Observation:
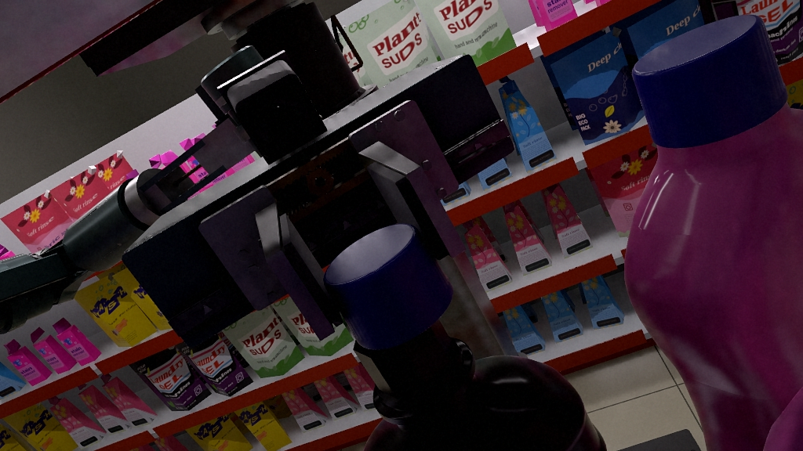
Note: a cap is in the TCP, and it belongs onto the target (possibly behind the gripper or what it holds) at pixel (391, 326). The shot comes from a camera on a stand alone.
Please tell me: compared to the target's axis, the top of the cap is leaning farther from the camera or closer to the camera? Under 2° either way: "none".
none
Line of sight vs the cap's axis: 62°
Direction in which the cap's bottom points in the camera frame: [0.46, 0.82, 0.34]
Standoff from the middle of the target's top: 1.9 mm
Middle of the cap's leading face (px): (404, 311)
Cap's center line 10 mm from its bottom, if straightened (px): (386, 281)
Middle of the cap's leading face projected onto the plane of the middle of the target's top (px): (407, 316)
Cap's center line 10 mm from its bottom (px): (385, 281)
